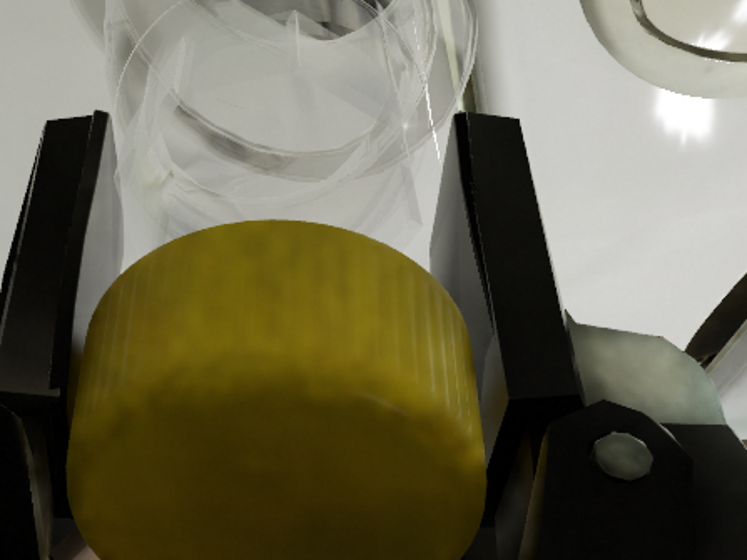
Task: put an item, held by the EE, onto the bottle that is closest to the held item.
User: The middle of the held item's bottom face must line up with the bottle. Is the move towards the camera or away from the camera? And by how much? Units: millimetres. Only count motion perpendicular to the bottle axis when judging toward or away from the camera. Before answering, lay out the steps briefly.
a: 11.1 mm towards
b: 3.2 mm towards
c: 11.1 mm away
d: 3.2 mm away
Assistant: Leading end at (275, 367), bottle at (268, 202)
Gap along the axis ≈ 11.3 mm
Pushed straight on, it lands at (275, 304)
Its miss has a component of 101.6 px away from the camera
Scale that way ≈ 9.19 px/mm
Offset = 101.6 / 9.19 = 11.1 mm
Answer: a

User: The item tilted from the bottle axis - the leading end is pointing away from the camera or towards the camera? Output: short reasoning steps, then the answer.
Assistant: Leading end at (275, 367)
10 mm back along its center line: (274, 451)
If it were straight, that would be at (275, 432)
The difference has a component of 21.0 px away from the camera
At about 9.68 px/mm, that's 21.0 / 9.68 = 2.2 mm
Its tail end leans asin(2.2 / 10) = 13° that way, so its leading end points towards the camera
Answer: Towards

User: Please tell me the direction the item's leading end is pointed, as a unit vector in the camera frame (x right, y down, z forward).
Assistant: [0.07, -0.66, 0.75]

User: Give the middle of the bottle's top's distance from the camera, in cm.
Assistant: 12.1 cm
